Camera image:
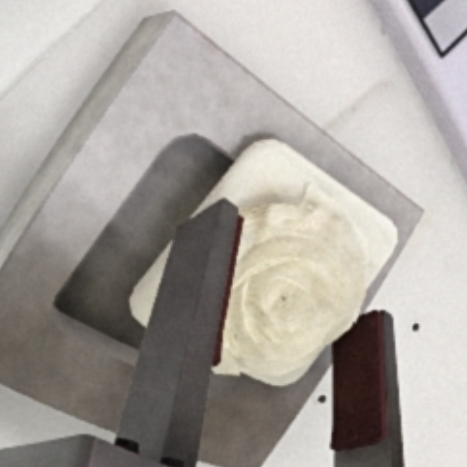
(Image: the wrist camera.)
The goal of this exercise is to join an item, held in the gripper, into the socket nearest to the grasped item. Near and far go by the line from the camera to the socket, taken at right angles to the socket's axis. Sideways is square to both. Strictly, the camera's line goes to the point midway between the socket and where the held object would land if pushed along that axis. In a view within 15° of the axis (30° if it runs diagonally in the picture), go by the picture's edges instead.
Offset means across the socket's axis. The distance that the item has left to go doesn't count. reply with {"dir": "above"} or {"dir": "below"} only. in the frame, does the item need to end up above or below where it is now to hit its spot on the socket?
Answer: {"dir": "below"}
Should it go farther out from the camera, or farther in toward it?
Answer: Farther in toward the camera, 12.9 mm.
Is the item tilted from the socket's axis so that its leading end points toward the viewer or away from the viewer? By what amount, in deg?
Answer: 0.9° away
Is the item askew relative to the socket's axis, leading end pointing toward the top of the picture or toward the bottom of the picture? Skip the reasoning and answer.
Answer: up
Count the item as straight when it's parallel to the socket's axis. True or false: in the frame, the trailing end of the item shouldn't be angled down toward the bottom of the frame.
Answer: True
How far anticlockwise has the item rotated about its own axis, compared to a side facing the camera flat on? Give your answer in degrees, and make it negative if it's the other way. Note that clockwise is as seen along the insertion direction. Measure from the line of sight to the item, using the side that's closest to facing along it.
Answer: +13.1
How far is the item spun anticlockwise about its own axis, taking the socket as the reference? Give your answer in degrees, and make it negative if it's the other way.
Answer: -0.8
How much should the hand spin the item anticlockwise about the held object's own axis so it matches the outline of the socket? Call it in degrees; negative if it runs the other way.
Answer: +0.8
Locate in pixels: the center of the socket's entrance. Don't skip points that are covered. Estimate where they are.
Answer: [203, 276]
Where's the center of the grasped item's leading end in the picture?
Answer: [271, 269]
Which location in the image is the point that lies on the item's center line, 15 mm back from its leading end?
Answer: [292, 291]
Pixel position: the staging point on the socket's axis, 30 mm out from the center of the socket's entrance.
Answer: [246, 320]
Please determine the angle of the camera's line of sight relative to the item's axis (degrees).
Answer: 32.5
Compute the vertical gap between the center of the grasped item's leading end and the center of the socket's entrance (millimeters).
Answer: 3.7
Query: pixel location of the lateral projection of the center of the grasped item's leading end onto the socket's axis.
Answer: [207, 281]
